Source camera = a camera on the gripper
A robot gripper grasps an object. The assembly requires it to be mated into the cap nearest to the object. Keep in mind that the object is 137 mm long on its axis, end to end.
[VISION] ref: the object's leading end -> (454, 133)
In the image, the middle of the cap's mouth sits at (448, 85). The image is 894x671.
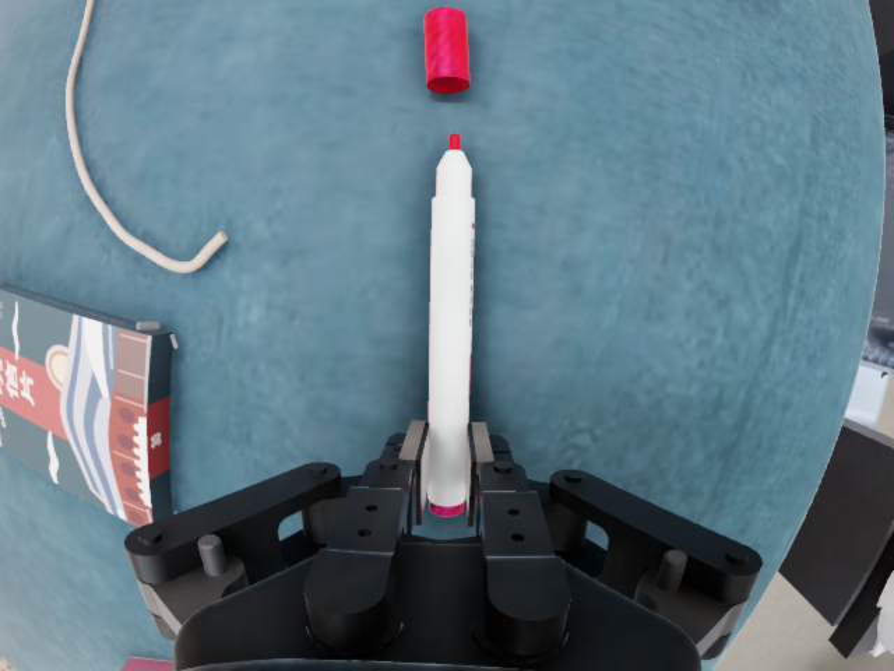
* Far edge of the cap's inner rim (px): (448, 92)
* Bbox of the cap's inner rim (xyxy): [429, 77, 467, 92]
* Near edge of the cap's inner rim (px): (447, 77)
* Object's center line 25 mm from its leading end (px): (453, 201)
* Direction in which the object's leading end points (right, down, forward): [0.02, -0.99, -0.11]
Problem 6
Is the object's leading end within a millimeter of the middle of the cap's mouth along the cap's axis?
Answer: No
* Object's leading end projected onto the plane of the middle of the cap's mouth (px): (452, 85)
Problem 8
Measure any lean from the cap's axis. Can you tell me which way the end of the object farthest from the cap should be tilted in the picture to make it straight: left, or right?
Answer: Right
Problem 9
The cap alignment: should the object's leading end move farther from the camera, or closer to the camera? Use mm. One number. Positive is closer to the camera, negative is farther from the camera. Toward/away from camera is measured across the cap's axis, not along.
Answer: -0.2
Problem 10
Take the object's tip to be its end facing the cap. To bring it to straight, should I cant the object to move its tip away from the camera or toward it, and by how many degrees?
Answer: Tip toward the camera, 2°
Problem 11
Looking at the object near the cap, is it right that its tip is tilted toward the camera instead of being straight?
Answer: No
